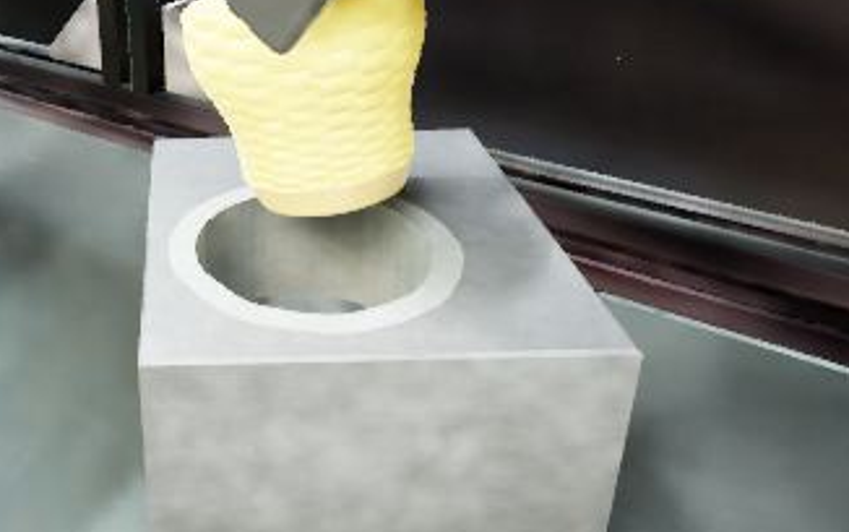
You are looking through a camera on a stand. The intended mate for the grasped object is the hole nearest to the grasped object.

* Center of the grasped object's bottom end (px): (332, 187)
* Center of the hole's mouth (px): (311, 245)
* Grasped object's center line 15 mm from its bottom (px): (317, 104)
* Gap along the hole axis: 4.0 mm
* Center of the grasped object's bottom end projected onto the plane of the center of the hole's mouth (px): (332, 208)
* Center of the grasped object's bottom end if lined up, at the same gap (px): (312, 223)

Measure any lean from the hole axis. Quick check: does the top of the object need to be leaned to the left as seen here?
No.

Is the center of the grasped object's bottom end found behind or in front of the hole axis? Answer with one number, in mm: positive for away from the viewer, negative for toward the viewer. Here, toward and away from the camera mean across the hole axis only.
12.8

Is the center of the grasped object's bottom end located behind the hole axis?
Yes

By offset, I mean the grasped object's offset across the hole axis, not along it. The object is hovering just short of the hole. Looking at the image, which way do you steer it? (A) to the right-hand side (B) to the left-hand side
B

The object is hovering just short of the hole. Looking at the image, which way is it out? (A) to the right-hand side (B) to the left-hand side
A

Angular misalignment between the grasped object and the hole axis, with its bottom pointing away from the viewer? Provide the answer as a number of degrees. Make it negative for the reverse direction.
-6

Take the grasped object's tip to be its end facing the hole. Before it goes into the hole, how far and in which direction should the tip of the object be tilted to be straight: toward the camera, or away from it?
6° away from the camera
